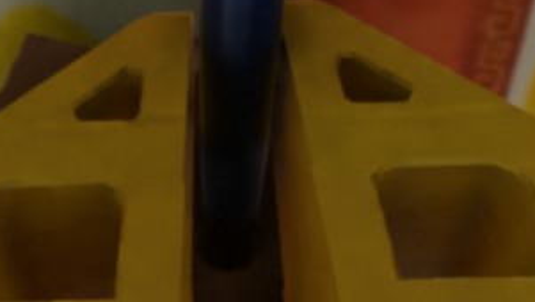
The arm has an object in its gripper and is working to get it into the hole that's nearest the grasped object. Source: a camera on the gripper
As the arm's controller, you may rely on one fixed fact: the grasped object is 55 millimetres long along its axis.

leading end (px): [231, 201]
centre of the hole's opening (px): [228, 239]
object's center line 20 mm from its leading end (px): [235, 125]
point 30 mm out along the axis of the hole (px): [254, 94]
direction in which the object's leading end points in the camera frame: [0.02, 0.59, 0.80]
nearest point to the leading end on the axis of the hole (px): [230, 230]
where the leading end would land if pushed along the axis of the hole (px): [229, 210]
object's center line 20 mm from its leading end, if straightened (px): [247, 106]

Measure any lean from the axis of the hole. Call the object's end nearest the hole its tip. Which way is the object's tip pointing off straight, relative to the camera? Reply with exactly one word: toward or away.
away

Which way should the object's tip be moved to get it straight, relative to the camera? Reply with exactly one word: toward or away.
toward

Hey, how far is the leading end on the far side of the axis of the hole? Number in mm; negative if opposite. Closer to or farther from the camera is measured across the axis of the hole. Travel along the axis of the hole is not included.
4

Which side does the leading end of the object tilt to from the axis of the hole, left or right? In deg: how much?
3° right
